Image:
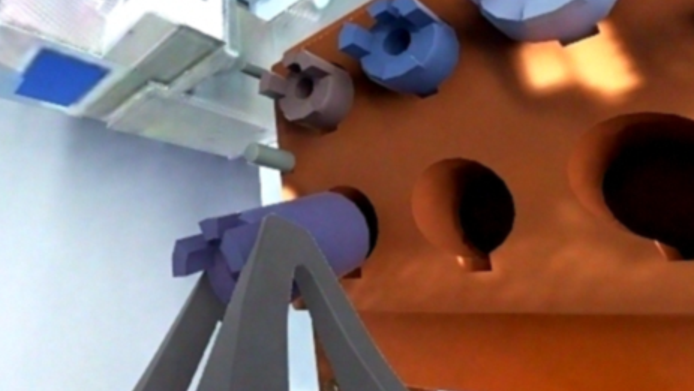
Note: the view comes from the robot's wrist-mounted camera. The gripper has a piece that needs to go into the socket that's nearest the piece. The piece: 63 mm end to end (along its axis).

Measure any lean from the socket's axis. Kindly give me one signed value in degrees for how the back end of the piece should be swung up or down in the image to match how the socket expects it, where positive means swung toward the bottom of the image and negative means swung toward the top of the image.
-14°

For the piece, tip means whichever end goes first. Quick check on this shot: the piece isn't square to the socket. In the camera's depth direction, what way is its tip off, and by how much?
Away from the camera, 7°

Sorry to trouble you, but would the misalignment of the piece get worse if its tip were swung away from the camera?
Yes
